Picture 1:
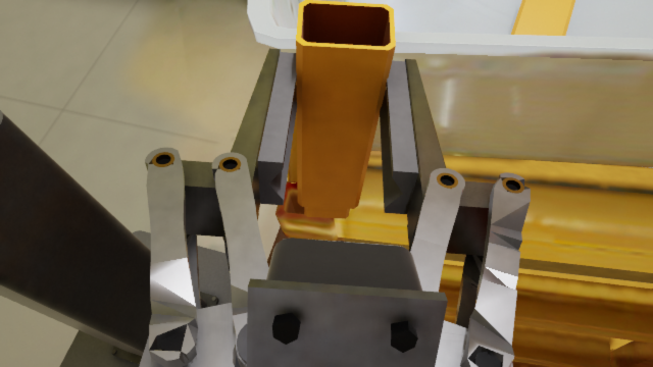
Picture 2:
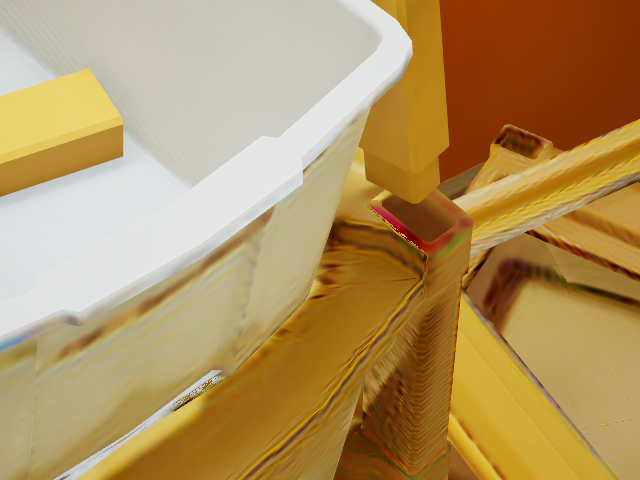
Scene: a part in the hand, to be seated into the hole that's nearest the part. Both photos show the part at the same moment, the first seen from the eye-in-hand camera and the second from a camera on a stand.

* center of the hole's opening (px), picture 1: (307, 202)
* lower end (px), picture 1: (326, 205)
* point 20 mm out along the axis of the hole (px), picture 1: (303, 186)
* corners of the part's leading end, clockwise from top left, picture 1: (305, 192), (348, 194), (348, 218), (304, 216)
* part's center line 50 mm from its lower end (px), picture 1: (331, 161)
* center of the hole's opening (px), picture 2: (419, 212)
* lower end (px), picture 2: (402, 179)
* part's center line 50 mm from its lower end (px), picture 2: (393, 79)
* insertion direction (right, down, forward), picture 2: [-0.01, 0.64, 0.77]
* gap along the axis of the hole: 5 mm
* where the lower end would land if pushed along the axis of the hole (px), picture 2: (402, 188)
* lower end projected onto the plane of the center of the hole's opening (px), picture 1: (327, 209)
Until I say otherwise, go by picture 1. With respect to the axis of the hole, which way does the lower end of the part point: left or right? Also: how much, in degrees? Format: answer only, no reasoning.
left, 7.6 degrees
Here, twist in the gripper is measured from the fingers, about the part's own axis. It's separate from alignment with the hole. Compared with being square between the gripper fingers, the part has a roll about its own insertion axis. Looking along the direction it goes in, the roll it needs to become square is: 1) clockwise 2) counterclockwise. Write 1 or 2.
1
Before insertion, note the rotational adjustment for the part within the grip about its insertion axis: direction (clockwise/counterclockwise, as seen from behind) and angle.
Clockwise, 1.7°
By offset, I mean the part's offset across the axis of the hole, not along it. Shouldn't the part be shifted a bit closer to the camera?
No
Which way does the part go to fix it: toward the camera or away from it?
Away from the camera, 8 mm.
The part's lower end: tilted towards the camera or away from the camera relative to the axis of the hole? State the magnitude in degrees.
away, 2.3 degrees
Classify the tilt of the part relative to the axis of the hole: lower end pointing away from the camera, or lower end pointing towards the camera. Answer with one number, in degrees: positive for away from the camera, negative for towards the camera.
+2.3
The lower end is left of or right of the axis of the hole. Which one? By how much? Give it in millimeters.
right, 11 mm
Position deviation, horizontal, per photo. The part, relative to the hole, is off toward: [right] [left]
Right
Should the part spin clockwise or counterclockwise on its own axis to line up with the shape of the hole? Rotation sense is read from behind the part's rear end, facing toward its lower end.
clockwise
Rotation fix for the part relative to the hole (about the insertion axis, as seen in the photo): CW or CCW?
CW
